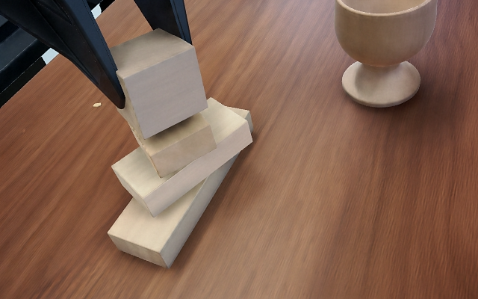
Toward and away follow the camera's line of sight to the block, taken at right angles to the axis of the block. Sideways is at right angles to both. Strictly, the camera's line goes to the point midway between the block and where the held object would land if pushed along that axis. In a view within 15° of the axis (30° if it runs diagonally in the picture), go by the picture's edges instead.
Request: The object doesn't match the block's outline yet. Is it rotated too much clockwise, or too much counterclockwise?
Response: It's rotated too much counterclockwise.
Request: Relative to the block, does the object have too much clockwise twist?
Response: No.
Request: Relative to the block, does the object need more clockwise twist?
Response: Yes.
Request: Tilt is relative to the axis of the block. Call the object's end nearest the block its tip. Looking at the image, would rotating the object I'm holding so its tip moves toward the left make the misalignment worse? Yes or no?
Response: Yes
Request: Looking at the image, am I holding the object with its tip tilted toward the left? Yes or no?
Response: Yes
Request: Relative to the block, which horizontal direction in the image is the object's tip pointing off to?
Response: Left
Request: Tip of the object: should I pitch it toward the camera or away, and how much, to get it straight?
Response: Away, 6°
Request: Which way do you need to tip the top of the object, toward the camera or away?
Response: toward
